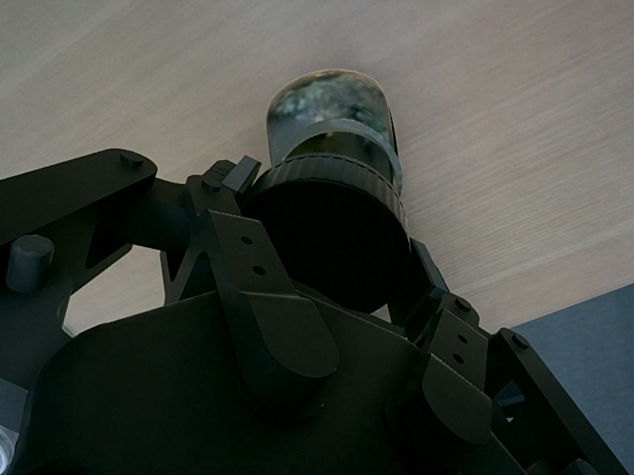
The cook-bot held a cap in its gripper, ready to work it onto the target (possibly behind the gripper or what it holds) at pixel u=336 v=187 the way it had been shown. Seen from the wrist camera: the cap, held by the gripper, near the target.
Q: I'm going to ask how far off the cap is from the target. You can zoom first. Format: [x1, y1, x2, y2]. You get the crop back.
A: [160, 30, 500, 370]
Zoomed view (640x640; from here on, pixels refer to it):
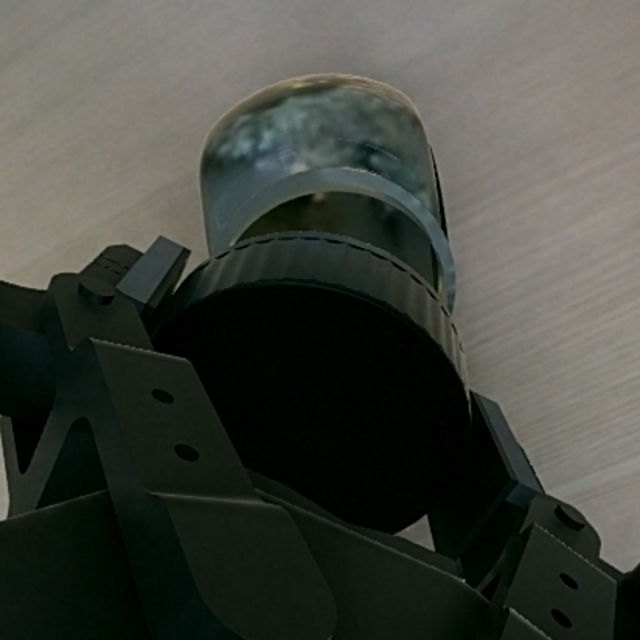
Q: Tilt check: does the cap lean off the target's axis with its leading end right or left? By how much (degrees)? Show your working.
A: Leading end at x=306, y=376
10 mm back along its center line: x=302, y=404
If it were straight, that would be at x=307, y=399
The difference has a component of 5.5 px left
At about 5.11 px/mm, that's 5.5 / 5.11 = 1.1 mm
Its back end leans asin(1.1 / 10) = 6° that way, so its leading end points right
Final answer: right, 6 degrees
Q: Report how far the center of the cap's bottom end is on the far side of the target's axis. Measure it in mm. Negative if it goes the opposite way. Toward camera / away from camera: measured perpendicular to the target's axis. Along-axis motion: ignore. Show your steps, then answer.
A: Leading end at x=306, y=376, target at x=331, y=296
Gap along the axis ≈ 36.3 mm
Pushed straight on, it lands at x=305, y=312
Its miss has a component of 14.2 px to the far side
Scale that way ≈ 3.72 px/mm
Offset = 14.2 / 3.72 = 3.8 mm
Final answer: +3.8
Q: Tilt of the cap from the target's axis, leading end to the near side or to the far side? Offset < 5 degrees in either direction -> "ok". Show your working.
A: If it were straight, the cap would be seen about 27° from end-on
It's seen about 34° from end-on
Its back end leans 34 - 27 = 7° to the far side, so its leading end points to the near side
Final answer: near side
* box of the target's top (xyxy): [206, 167, 455, 404]
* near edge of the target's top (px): x=323, y=167
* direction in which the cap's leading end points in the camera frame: [0.10, -0.57, 0.82]
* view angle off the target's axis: 20 degrees
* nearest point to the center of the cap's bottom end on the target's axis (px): x=338, y=357
